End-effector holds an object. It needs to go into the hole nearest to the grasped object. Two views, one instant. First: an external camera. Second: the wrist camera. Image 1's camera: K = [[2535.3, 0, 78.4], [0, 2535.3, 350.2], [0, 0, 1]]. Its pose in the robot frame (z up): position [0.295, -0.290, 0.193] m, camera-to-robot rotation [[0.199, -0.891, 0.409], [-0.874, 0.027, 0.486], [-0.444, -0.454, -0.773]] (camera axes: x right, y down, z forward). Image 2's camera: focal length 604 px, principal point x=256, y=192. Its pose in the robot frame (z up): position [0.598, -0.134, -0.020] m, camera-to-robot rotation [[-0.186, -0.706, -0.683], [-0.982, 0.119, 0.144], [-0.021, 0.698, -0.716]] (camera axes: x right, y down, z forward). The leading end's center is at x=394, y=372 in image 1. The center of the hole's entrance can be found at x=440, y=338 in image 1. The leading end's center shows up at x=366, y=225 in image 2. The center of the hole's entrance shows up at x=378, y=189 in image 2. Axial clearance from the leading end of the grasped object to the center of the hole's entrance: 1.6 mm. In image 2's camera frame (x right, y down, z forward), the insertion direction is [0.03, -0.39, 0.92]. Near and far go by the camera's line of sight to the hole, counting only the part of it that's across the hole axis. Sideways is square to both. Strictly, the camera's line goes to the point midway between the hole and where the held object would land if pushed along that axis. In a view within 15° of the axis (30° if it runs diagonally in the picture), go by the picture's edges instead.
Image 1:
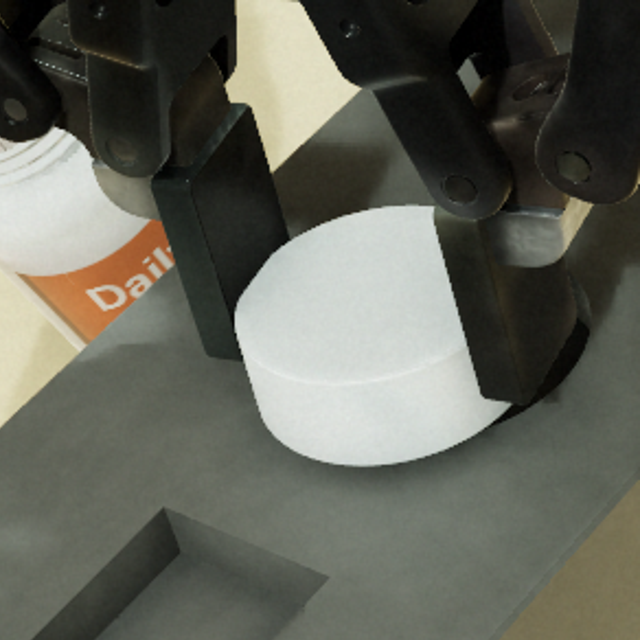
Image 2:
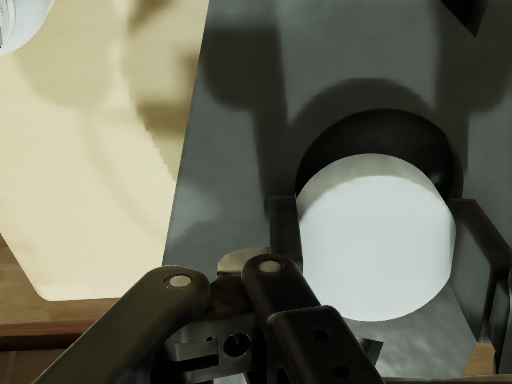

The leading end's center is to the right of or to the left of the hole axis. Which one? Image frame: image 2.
left
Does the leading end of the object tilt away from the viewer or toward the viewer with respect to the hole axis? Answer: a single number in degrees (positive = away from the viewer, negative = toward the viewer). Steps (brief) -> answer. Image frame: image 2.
If it were straight, the object would be seen about 27° from end-on
It's seen about 26° from end-on
Its back end leans 27 - 26 = 1° toward the viewer, so its leading end points away from the viewer
Answer: 1
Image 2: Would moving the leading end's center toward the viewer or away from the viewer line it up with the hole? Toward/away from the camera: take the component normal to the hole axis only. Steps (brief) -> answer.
Image 2: leading end at x=366, y=225, hole at x=378, y=189
Image 1: leading end at x=394, y=372, hole at x=440, y=338
Let g be the gap along the axis, d the offset away from image 2's camera, and s the offset to the right in image 2
s ≈ -6.7 mm
In image 2 it looks 8.3 mm out along the axis: 0.41 g + 0.91 d + 0.04 s = 8.3
In image 1 it looks -3.3 mm out along the axis: 0.77 g - 0.62 d - 0.13 s = -3.3
Solving: g = 1.6 mm, d = 8.7 mm
Answer: toward
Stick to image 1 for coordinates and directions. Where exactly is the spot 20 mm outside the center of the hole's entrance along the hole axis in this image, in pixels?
x=414, y=242
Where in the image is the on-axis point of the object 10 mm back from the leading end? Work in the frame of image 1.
x=381, y=323
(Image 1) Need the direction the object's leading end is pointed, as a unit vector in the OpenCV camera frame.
[0.28, 0.76, 0.58]
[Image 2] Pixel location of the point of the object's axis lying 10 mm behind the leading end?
x=371, y=240
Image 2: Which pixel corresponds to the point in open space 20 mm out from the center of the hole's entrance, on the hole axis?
x=390, y=220
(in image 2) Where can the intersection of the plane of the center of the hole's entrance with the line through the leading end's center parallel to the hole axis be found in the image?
x=365, y=223
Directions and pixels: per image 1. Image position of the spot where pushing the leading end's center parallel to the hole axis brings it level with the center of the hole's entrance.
x=396, y=379
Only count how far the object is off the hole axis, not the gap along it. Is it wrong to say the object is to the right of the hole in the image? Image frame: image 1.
Yes
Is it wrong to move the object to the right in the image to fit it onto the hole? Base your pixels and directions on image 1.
No
